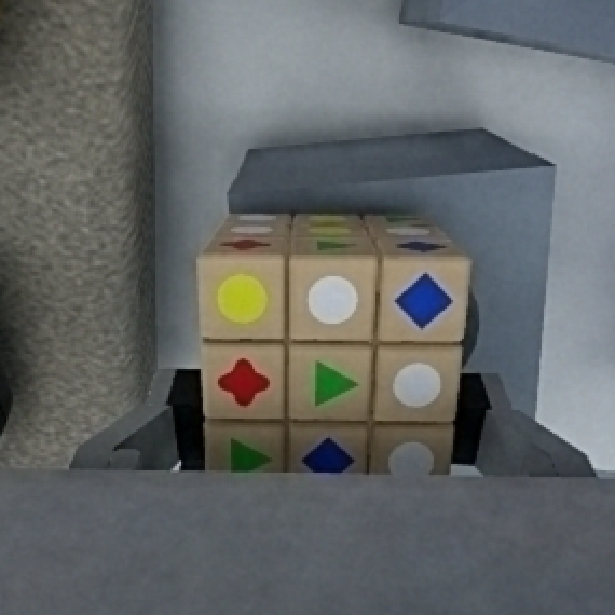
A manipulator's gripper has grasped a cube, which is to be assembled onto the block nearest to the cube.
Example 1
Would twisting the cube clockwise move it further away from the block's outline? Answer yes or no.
Yes
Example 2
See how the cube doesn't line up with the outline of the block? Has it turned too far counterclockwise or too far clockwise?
clockwise
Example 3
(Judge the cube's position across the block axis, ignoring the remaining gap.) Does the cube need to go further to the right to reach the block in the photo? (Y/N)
Y
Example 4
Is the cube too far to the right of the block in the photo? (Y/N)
N
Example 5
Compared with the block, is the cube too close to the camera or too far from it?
Too close
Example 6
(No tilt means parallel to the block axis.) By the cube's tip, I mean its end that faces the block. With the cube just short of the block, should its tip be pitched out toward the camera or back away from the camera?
Out toward the camera
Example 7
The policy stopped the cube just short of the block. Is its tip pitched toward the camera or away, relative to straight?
Its tip is pitched away from the camera.
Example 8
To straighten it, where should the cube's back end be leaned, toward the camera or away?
It should be leaned away from the camera.
